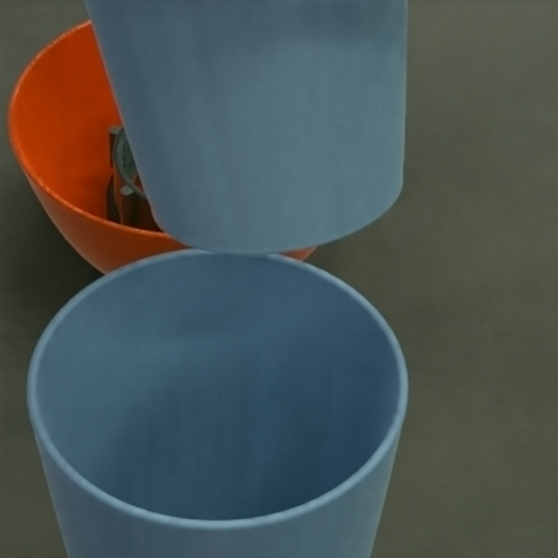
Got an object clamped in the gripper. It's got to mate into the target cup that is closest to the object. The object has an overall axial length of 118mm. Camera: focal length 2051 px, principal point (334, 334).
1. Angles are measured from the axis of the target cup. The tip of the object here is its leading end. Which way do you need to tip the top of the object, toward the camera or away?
toward
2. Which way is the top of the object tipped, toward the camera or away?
away
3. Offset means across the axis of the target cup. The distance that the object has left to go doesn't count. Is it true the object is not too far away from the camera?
No
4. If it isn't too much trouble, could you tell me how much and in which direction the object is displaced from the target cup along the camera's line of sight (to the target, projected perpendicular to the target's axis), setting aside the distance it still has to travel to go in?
19 mm away from the camera
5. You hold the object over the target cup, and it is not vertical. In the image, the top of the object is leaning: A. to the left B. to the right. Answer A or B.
A
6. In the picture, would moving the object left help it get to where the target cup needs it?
Yes
